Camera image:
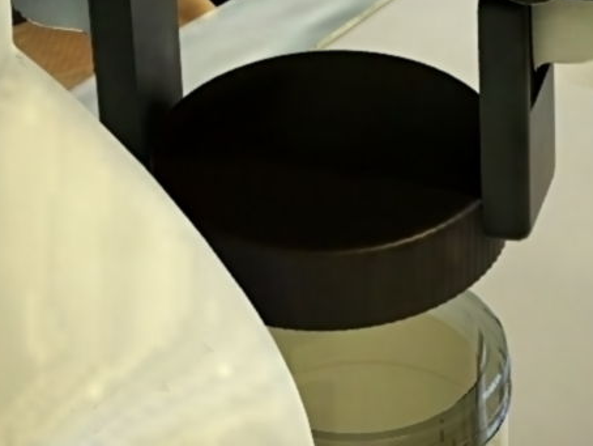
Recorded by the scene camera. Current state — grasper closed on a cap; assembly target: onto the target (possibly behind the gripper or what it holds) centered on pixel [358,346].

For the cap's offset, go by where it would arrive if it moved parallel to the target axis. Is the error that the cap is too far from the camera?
No
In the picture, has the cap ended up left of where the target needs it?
Yes
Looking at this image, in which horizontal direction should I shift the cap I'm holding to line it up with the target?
To the right.
